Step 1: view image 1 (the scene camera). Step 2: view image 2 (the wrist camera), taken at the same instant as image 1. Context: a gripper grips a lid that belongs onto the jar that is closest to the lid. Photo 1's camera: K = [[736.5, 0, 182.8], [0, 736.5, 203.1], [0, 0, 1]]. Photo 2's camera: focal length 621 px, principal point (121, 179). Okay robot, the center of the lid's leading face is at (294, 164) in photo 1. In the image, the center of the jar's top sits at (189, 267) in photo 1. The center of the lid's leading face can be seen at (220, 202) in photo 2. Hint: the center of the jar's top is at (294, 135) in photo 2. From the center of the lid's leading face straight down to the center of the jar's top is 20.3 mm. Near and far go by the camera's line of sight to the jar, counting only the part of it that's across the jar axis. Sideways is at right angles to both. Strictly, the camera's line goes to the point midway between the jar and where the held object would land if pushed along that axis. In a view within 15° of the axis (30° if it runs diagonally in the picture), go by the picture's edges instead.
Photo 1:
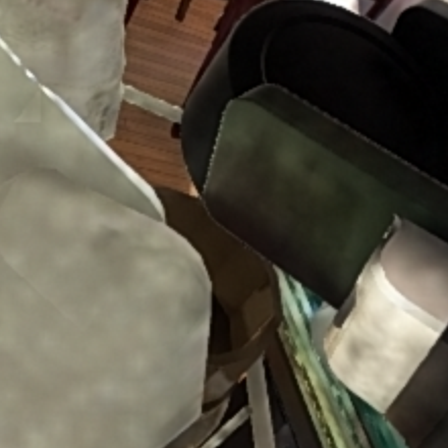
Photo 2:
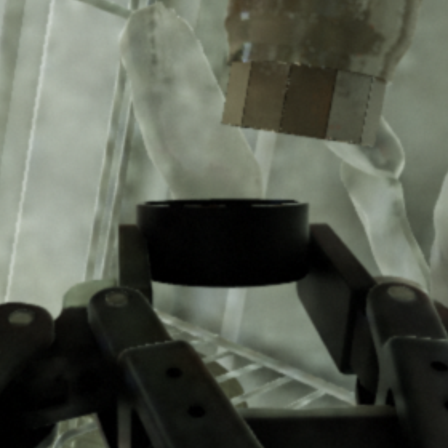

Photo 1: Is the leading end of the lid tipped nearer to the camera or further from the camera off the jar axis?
further
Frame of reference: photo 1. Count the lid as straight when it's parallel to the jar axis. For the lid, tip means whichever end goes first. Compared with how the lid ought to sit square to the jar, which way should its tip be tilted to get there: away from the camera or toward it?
Toward it
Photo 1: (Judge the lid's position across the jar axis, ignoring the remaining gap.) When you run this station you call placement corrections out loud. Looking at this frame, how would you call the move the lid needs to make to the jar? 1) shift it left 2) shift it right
1
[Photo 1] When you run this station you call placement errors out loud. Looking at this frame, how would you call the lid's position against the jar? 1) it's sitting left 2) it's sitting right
2
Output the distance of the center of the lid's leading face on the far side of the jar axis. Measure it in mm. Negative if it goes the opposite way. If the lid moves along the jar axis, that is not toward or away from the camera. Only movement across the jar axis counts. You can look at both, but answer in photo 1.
15.8
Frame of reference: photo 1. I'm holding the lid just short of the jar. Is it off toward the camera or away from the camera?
It's off away from the camera.
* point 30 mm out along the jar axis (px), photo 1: (276, 149)
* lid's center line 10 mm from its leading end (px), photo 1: (325, 131)
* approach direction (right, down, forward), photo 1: [-0.44, 0.65, 0.62]
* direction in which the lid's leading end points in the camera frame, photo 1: [-0.40, 0.51, 0.76]
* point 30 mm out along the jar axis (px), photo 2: (273, 246)
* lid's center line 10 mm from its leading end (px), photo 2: (221, 240)
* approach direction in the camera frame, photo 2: [0.15, -0.98, -0.11]
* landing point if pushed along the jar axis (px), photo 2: (233, 125)
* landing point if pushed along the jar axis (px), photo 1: (238, 236)
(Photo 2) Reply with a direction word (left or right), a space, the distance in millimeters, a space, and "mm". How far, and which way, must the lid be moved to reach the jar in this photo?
right 15.6 mm
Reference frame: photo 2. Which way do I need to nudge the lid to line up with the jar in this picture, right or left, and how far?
Right, 15.6 mm
